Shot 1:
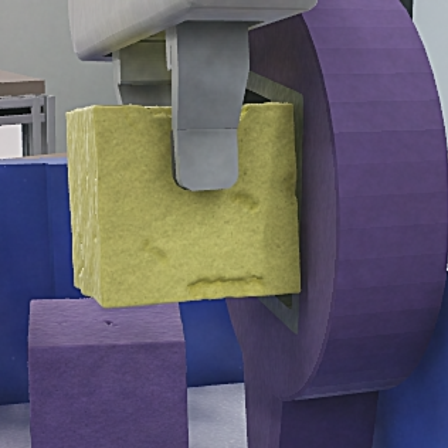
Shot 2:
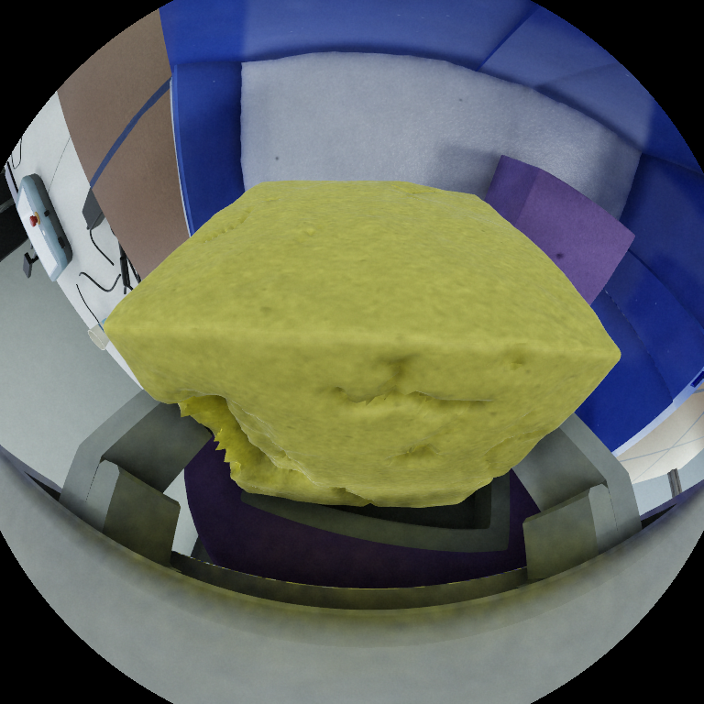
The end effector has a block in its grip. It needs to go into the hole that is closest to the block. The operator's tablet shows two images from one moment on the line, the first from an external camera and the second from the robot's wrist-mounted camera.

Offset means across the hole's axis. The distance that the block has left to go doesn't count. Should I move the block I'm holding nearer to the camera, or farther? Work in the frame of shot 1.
I should move it farther.

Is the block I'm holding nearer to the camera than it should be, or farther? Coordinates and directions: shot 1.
It's nearer than it should be.

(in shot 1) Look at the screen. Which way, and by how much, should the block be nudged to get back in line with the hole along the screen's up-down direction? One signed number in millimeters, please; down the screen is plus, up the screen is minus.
-0.9 mm

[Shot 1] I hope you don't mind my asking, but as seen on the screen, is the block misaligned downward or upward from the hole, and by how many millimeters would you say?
Downward, 0.9 mm

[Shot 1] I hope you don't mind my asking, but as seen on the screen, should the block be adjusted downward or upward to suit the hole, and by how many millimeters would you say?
Upward, 0.9 mm
